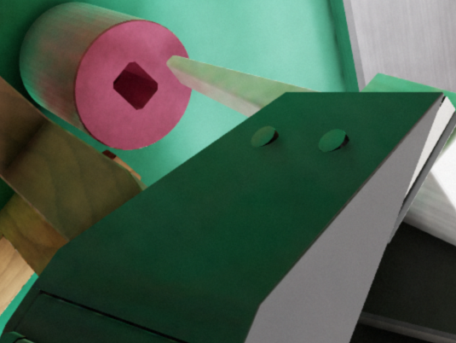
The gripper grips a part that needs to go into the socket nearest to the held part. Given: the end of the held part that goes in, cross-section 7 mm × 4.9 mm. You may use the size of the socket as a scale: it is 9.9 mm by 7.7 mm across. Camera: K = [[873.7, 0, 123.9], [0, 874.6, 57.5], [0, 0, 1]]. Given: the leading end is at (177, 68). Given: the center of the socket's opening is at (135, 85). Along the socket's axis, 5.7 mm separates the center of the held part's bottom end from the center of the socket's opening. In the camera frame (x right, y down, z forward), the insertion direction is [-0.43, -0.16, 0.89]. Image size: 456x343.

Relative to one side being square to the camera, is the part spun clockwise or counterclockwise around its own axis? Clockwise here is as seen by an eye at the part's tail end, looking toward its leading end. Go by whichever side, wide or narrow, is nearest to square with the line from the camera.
Clockwise

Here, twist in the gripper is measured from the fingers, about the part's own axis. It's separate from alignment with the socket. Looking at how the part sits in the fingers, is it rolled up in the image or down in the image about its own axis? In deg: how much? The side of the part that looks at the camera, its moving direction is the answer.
Up, 2 degrees

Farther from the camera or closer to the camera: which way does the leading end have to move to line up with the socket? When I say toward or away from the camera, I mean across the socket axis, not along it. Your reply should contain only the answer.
Closer

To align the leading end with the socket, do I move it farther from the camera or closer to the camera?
Closer

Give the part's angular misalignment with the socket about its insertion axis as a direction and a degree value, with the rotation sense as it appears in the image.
clockwise 6 deg

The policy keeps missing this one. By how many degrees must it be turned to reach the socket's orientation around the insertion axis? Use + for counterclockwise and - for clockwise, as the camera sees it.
6°
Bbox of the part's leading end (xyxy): [165, 54, 188, 82]
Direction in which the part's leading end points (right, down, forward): [-0.43, -0.16, 0.89]
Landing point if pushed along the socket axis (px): (165, 64)
